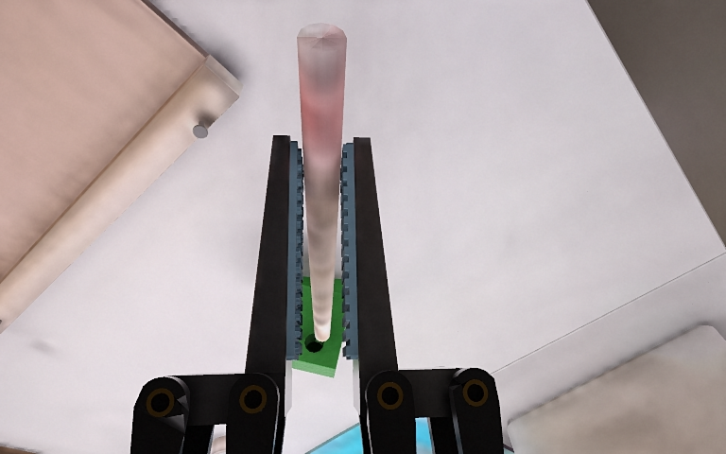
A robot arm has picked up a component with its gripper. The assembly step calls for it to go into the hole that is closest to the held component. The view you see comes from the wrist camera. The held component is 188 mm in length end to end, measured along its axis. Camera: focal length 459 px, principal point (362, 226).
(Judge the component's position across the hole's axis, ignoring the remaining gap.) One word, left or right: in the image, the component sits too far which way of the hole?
right
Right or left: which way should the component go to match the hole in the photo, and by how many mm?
Left, 4.4 mm
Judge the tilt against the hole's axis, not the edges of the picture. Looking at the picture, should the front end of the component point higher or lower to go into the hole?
higher
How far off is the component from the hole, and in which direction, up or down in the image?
3.1 mm up
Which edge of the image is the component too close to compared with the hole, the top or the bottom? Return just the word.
top
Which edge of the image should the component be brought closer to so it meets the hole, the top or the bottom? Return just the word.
bottom
